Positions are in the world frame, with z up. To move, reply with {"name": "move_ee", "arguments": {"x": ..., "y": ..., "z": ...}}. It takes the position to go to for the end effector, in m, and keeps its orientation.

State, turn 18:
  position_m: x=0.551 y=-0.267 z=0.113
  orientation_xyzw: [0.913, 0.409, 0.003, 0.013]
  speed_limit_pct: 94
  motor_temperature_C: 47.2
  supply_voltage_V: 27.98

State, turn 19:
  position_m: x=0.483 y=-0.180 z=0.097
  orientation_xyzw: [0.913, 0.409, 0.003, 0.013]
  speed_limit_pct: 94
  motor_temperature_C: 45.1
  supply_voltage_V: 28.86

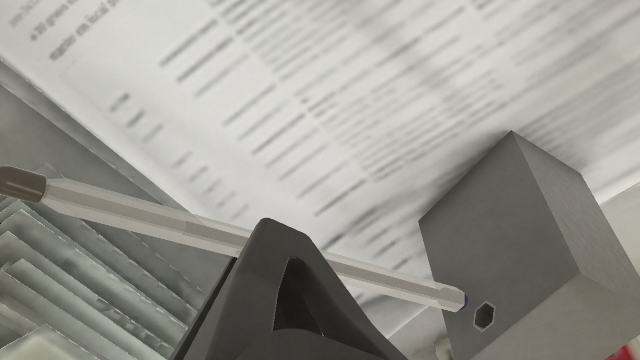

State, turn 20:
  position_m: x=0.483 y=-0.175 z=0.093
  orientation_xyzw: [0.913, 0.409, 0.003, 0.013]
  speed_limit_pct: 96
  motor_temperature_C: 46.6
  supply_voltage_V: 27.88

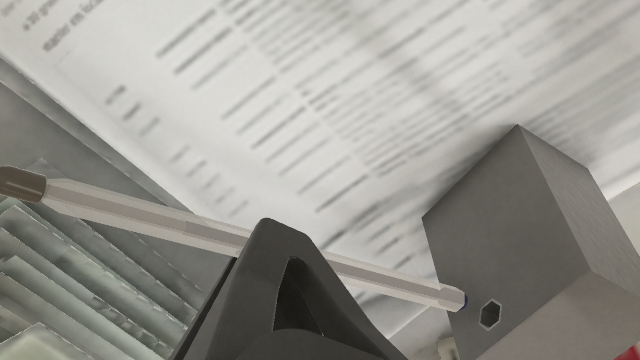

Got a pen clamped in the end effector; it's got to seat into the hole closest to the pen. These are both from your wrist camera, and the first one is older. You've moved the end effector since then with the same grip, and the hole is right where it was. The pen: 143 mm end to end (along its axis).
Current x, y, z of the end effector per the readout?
x=0.483 y=-0.175 z=0.093
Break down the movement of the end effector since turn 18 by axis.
x=-0.068 y=0.092 z=-0.020
